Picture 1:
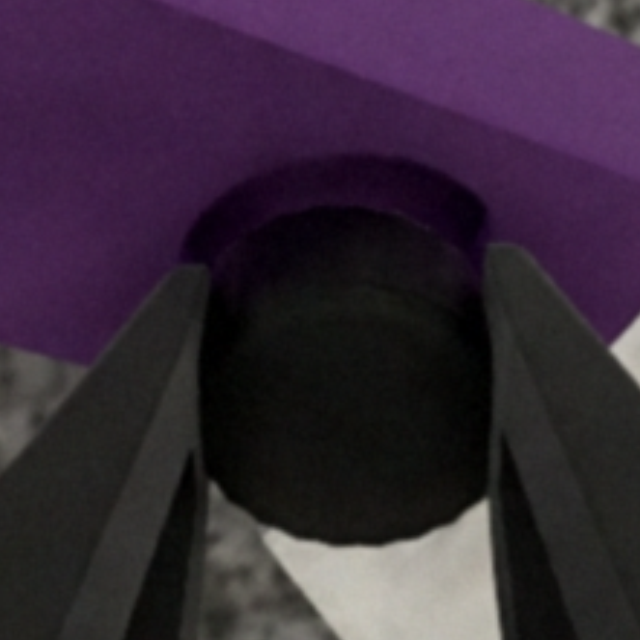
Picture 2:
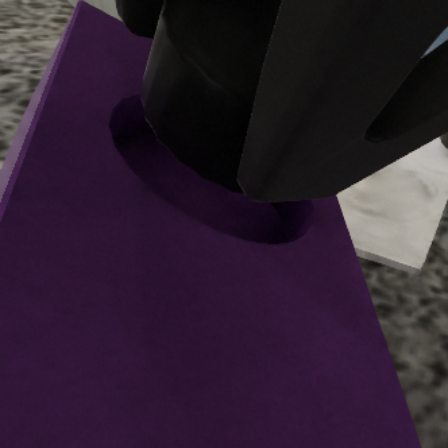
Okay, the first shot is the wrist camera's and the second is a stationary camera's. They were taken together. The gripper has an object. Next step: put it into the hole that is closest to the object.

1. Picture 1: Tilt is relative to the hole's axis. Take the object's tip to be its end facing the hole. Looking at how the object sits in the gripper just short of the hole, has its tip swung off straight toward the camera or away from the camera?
Its tip has swung 14° away from the camera.
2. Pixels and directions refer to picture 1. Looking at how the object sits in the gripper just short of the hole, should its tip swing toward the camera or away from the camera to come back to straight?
Its tip should swing 14° toward the camera.
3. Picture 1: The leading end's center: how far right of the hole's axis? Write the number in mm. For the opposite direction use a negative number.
-0.3
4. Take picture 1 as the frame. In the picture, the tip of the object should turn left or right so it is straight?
left
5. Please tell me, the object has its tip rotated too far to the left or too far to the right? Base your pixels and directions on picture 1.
Too far to the right.
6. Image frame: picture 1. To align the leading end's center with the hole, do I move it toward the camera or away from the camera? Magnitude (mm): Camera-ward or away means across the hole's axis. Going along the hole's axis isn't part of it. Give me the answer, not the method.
Away, 1.6 mm
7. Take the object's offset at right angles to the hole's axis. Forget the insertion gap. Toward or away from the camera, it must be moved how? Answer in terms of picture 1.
Away from the camera
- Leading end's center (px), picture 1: (345, 327)
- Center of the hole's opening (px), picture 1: (341, 272)
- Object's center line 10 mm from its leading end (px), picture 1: (346, 403)
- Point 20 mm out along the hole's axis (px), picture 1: (365, 458)
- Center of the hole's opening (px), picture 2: (224, 165)
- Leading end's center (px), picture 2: (245, 126)
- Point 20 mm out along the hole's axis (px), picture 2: (299, 57)
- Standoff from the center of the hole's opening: 7.7 mm
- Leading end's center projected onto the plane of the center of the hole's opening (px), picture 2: (217, 167)
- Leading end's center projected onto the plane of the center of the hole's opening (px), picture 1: (337, 261)
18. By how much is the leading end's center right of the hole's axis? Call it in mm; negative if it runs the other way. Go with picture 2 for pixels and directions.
-0.7
